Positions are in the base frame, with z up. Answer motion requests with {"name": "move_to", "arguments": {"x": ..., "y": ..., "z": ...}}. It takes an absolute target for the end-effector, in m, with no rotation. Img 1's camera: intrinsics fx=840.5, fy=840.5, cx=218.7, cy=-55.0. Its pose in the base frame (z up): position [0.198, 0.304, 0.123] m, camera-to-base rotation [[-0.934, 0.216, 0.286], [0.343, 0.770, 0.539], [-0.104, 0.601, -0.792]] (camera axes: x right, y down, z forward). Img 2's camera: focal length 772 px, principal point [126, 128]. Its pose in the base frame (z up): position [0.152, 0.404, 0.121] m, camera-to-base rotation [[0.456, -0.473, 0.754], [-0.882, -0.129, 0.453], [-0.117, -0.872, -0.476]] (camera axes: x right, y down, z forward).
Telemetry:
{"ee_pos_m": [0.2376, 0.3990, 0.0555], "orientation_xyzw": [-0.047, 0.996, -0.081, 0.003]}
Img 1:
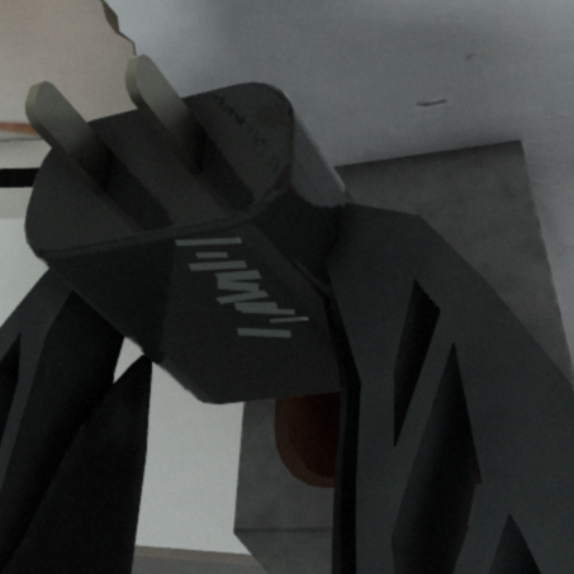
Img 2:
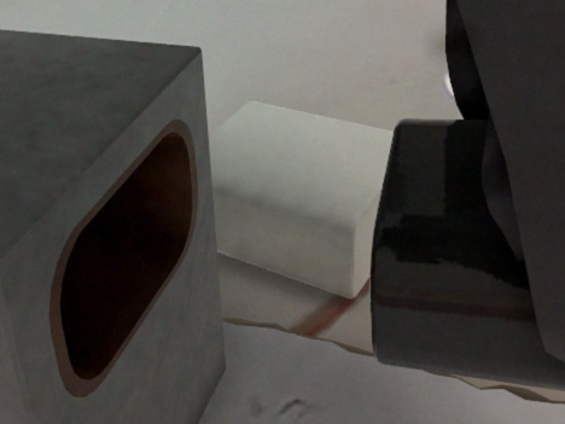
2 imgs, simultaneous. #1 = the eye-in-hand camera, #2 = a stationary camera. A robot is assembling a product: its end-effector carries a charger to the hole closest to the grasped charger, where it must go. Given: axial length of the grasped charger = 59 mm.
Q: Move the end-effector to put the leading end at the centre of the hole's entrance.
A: {"name": "move_to", "arguments": {"x": 0.2288, "y": 0.4314, "z": 0.0512}}
